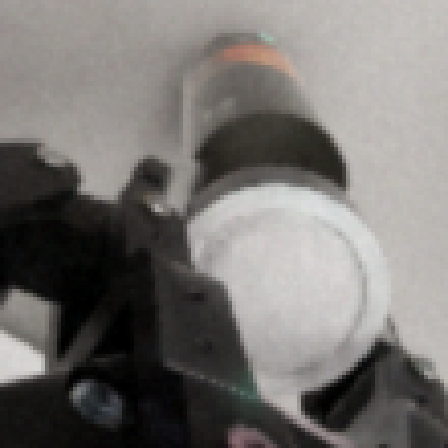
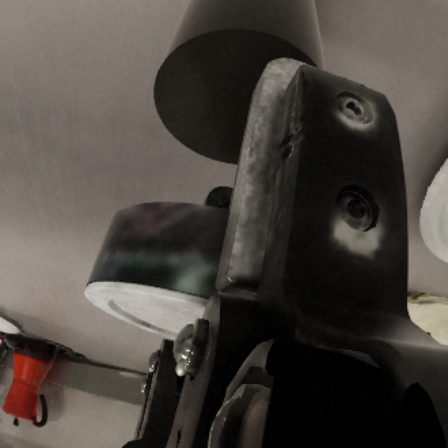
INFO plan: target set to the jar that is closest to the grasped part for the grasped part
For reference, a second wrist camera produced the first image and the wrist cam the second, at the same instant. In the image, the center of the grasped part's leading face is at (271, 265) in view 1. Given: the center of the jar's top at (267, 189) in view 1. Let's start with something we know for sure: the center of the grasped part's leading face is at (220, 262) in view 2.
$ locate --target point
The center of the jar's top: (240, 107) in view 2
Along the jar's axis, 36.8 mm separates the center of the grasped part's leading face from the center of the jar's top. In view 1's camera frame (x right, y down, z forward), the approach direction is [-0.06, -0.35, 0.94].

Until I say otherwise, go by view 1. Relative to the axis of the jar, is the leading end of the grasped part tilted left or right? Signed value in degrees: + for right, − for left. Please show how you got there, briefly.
Leading end at (271, 265)
10 mm back along its center line: (274, 288)
If it were straight, that would be at (277, 295)
The difference has a component of 1.8 px left
At about 5.55 px/mm, that's 1.8 / 5.55 = 0.3 mm
Its rear end leans asin(0.3 / 10) = 2° that way, so its leading end points right
=> 2
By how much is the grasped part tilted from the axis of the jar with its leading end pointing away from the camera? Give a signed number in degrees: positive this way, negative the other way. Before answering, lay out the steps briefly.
Leading end at (271, 265)
10 mm back along its center line: (274, 288)
If it were straight, that would be at (277, 295)
The difference has a component of 6.6 px closer to the camera
At about 4.73 px/mm, that's 6.6 / 4.73 = 1.4 mm
Its rear end leans asin(1.4 / 10) = 8° that way, so its leading end points farther from the camera
=> 8
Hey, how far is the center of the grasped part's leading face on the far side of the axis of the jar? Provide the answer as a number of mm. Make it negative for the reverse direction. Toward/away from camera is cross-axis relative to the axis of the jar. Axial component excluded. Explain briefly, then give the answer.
View 1: leading end at (271, 265), jar at (267, 189)
View 2: leading end at (220, 262), jar at (240, 107)
Let g be the gap along the axis, d the offset away from view 1's camera, and s the offset to the right in view 1
s ≈ -3.0 mm
In view 1 it looks 14.4 mm out along the axis: 0.44 g + 0.9 d + 0.02 s = 14.4
In view 2 it looks 26.7 mm out along the axis: 0.65 g - 0.44 d - 0.61 s = 26.7
Solving: g = 36.9 mm, d = -2.0 mm
=> -2.0
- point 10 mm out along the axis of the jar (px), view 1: (271, 208)
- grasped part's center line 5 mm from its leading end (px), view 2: (213, 289)
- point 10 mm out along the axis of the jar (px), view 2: (236, 138)
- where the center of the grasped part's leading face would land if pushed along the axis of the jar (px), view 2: (239, 118)
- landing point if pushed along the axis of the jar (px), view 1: (253, 185)
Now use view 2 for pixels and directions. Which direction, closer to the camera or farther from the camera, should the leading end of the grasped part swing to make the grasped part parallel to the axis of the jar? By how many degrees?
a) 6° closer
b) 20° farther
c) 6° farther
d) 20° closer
c
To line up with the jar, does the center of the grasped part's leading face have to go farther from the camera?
no
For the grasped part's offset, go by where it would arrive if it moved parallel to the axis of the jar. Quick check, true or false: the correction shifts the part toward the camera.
True
